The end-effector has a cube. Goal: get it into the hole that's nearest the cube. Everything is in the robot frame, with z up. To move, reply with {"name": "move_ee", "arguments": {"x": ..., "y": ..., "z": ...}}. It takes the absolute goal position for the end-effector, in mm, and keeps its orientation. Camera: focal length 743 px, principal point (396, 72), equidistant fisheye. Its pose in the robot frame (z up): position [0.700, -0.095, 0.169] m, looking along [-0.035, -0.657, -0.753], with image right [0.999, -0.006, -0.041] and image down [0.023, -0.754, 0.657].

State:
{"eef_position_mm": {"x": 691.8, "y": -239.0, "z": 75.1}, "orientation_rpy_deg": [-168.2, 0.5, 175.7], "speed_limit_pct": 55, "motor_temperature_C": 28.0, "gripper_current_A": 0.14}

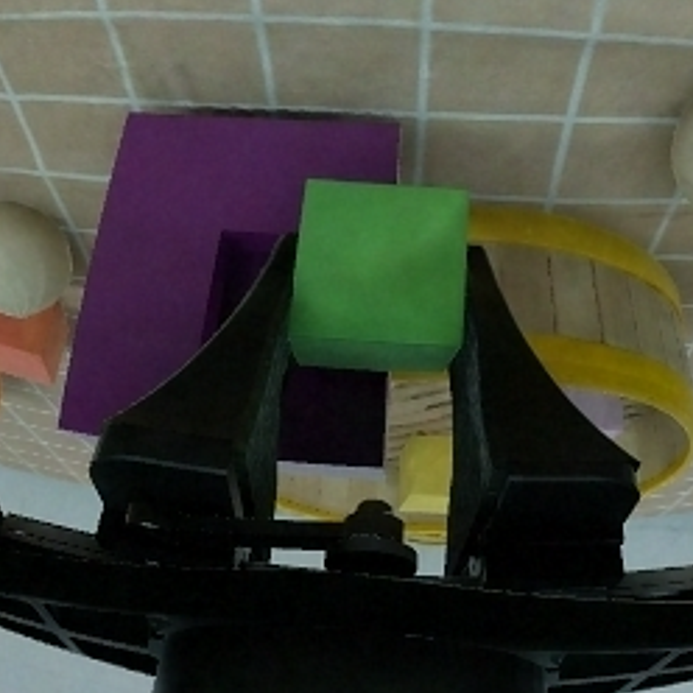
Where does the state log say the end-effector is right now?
{"x": 691.8, "y": -239.0, "z": 75.1}
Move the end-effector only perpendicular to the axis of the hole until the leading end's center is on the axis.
{"name": "move_ee", "arguments": {"x": 666.2, "y": -238.0, "z": 72.3}}
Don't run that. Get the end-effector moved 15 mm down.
{"name": "move_ee", "arguments": {"x": 691.8, "y": -239.0, "z": 60.1}}
